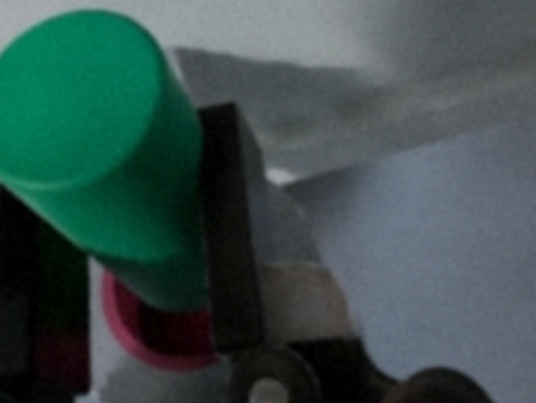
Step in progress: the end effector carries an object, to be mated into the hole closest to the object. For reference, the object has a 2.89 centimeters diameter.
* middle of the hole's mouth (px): [185, 278]
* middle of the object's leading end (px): [188, 241]
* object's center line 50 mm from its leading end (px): [95, 130]
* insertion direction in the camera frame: [0.18, 0.55, 0.82]
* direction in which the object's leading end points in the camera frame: [0.24, 0.51, 0.82]
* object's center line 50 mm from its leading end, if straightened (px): [116, 118]
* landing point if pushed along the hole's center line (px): [192, 249]
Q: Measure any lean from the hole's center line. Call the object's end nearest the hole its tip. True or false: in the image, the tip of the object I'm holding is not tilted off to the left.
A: True
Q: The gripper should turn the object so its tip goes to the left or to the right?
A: So the tip goes to the left.
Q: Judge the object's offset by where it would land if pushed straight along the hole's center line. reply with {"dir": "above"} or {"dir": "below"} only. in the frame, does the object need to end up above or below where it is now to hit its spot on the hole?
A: {"dir": "below"}
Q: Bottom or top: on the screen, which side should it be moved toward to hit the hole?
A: bottom
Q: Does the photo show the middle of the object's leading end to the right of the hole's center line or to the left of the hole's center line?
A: right
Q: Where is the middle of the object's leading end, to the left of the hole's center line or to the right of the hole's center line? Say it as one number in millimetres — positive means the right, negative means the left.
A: +1.3
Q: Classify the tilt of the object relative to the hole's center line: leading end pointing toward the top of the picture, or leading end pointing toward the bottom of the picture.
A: up
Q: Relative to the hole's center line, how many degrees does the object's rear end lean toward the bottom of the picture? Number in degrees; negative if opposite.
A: +1.9
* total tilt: 4.0°
